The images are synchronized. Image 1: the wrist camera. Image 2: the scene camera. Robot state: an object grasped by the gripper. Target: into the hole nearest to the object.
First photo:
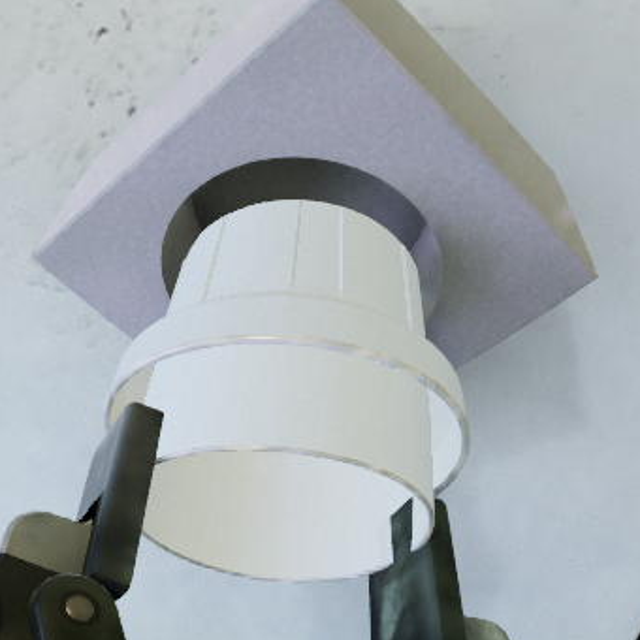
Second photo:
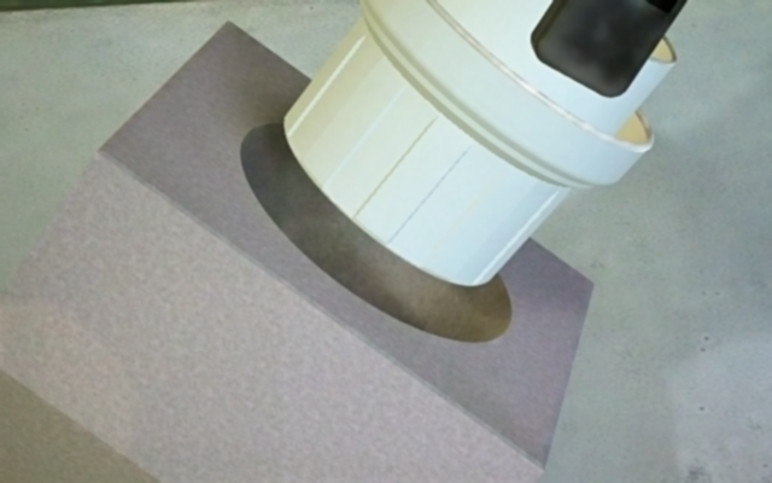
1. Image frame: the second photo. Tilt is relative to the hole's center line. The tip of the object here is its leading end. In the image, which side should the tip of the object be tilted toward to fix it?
Right
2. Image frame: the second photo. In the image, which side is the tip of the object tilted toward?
Left
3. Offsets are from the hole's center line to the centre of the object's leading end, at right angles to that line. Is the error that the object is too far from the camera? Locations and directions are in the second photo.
No
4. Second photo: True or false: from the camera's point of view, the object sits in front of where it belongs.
True
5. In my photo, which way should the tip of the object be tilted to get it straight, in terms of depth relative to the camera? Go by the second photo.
Away from the camera
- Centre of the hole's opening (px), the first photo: [299, 279]
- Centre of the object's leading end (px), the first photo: [300, 288]
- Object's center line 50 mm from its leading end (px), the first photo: [282, 462]
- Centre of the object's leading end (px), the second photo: [385, 198]
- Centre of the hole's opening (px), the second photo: [378, 229]
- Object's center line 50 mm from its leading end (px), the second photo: [528, 27]
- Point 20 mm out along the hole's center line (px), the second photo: [428, 162]
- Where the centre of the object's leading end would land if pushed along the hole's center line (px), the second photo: [366, 225]
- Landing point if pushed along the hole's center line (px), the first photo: [302, 269]
